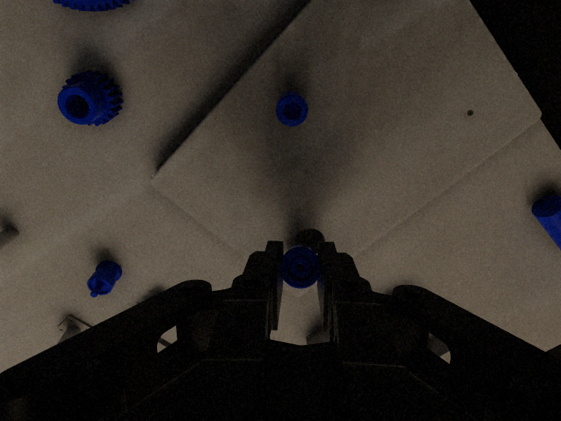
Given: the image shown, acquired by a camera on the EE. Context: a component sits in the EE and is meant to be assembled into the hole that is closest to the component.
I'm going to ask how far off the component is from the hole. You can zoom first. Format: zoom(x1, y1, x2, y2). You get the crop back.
zoom(180, 170, 420, 410)
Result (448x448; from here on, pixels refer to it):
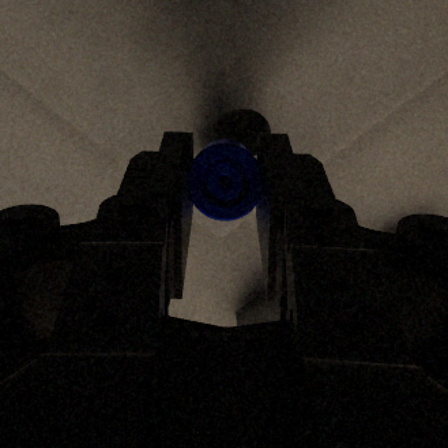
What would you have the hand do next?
Tilt the component's back end 33° away from the camera, pivoting on its leading end. Move the component 5.4 mm right and 7.2 mm toward the camera. Then guide it straight in.
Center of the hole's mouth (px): (240, 134)
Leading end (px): (224, 167)
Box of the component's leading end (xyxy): [196, 138, 253, 196]
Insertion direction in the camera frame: [0.00, -0.48, 0.88]
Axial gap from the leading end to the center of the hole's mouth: 5.2 mm
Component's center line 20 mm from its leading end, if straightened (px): (228, 214)
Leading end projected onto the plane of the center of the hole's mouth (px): (224, 156)
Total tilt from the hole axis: 33°
